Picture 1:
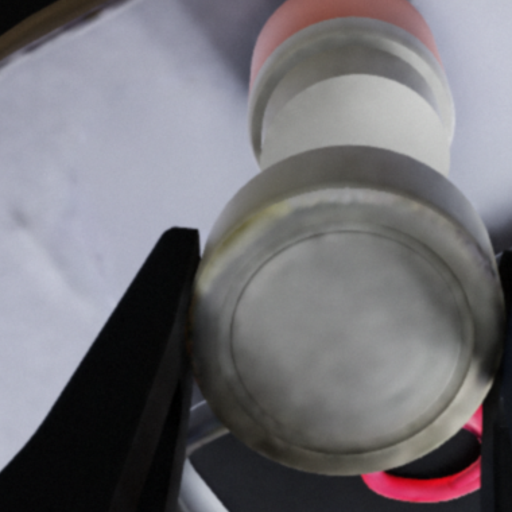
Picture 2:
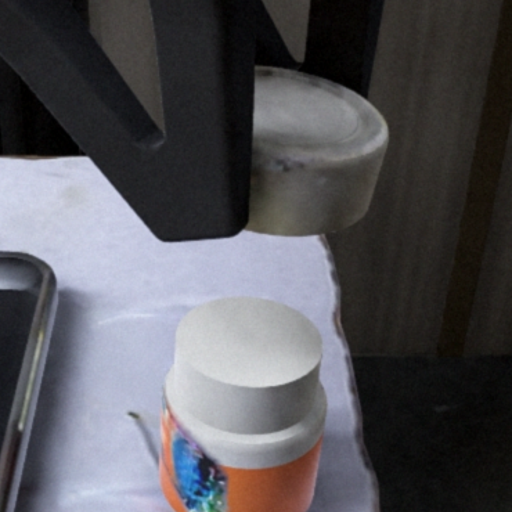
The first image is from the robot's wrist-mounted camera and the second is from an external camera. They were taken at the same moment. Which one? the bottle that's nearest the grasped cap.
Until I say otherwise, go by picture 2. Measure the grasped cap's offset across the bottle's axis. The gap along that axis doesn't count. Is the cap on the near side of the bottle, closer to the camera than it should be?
No

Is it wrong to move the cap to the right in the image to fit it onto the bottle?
Yes

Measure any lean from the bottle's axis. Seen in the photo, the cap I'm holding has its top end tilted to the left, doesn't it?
No
